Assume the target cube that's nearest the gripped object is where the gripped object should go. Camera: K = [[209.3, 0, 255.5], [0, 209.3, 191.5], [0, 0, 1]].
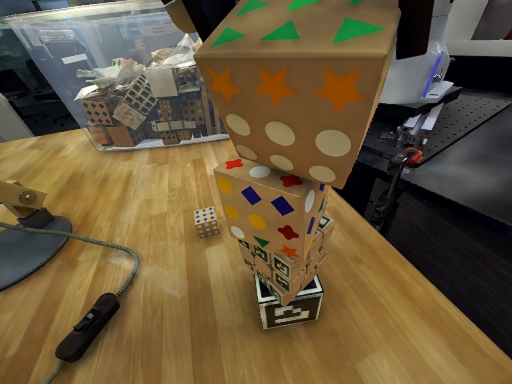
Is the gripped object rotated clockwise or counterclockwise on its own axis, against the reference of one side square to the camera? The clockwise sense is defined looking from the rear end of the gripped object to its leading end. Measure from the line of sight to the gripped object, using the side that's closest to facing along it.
clockwise
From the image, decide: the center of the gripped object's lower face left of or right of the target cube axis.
right
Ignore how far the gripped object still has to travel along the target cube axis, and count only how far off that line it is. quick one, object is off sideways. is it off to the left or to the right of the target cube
to the right
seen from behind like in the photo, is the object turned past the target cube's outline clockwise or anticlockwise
anticlockwise
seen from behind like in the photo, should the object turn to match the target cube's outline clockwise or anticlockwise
clockwise
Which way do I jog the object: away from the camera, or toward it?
away
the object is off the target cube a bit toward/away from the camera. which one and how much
toward, 3 mm
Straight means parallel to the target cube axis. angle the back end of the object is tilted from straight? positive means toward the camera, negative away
+22°
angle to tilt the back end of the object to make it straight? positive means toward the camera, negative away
-22°
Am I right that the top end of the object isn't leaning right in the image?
Yes
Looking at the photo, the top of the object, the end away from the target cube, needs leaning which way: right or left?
right
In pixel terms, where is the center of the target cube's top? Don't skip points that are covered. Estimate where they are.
(277, 156)
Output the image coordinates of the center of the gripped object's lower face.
(307, 133)
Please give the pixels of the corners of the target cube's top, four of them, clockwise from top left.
(211, 167), (263, 132), (339, 145), (300, 196)
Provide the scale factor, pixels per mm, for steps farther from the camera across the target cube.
0.8
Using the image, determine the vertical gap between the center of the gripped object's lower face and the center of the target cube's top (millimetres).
16
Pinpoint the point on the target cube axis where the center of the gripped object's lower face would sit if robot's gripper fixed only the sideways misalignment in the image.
(276, 131)
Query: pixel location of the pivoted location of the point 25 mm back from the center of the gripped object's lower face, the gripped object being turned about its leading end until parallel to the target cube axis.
(310, 81)
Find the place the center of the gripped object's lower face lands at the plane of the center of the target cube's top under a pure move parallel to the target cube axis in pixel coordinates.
(305, 158)
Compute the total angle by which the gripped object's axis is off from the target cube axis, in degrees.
22
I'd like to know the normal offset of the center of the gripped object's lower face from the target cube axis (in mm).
17
